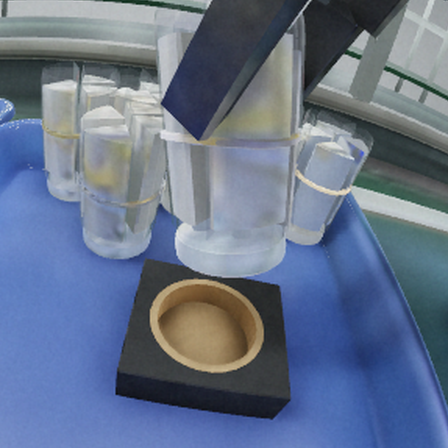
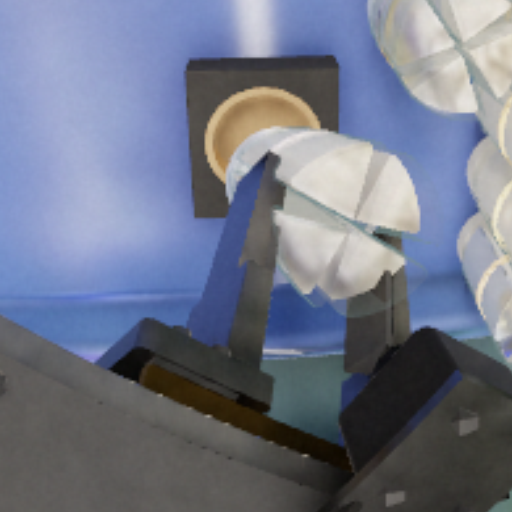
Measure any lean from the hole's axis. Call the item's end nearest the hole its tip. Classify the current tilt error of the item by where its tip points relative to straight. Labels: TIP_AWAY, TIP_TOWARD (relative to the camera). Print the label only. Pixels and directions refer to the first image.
TIP_TOWARD
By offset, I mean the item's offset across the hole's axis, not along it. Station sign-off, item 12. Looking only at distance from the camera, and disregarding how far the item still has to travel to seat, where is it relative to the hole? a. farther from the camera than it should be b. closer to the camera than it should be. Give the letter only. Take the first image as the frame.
a
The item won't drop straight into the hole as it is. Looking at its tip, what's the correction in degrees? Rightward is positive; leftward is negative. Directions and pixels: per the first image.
-17°
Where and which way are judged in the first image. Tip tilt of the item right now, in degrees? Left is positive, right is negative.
-17°
